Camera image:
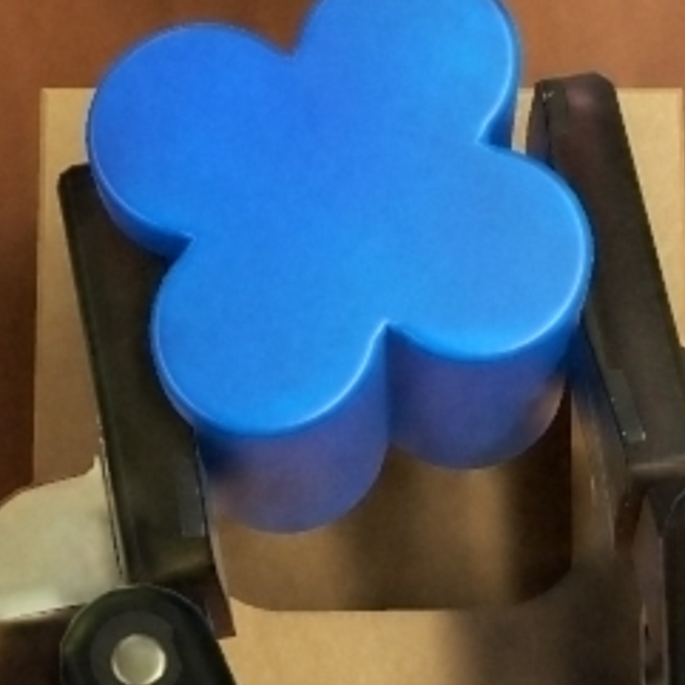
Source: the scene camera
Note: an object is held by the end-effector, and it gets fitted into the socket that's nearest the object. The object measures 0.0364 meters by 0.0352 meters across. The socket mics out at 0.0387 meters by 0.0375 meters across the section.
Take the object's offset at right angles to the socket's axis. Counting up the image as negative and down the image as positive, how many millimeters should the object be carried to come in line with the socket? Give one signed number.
+7.6 mm

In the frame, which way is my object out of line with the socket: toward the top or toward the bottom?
top

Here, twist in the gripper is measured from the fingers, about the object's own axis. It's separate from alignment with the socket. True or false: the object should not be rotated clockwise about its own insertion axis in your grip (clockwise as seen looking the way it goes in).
False

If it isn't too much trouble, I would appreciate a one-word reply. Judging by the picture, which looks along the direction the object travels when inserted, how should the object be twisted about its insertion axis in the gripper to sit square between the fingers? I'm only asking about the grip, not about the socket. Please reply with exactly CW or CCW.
CW

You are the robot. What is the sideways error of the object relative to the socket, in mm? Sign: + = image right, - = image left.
-3.9 mm

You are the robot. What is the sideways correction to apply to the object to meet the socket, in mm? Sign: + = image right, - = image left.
+3.9 mm

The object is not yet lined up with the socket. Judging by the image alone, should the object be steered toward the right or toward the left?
Toward the right

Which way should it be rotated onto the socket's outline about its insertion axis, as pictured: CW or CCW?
CW
